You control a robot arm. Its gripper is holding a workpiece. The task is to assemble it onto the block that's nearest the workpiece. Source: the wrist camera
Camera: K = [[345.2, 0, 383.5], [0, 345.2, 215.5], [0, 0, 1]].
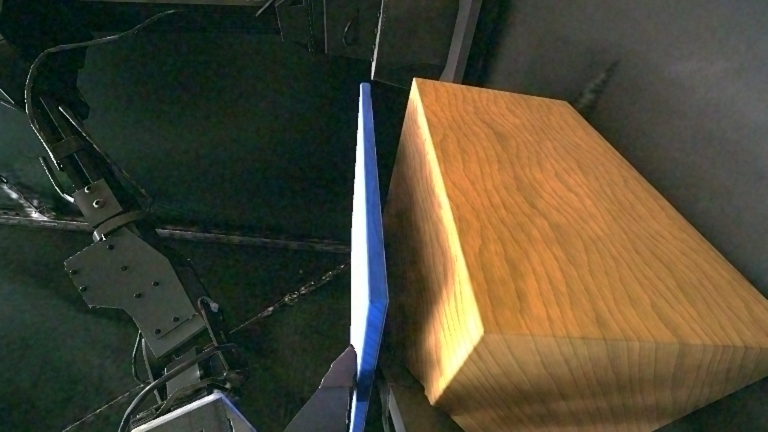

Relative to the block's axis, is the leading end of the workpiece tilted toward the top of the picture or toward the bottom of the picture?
Up
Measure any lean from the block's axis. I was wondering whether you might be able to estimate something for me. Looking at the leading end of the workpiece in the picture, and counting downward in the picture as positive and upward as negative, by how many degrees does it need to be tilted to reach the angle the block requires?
+3.4°
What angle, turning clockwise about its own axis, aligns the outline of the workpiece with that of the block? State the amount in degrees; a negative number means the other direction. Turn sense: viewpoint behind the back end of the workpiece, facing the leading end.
0.8
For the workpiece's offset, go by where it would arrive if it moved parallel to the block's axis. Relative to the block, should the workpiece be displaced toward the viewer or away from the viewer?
Toward the viewer
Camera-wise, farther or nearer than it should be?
Farther
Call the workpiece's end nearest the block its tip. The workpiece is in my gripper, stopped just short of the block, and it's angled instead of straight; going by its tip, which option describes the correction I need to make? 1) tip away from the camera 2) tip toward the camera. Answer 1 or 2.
1
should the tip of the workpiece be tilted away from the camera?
yes
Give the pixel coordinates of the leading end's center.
(366, 246)
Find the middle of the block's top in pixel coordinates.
(402, 253)
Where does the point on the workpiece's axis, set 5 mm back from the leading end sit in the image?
(357, 246)
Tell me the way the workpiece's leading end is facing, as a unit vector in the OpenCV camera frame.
[0.99, 0.04, 0.12]
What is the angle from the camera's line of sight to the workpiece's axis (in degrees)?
86.1 deg
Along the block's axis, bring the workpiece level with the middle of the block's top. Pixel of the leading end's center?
(396, 249)
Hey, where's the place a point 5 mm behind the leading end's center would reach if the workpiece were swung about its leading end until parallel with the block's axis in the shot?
(357, 245)
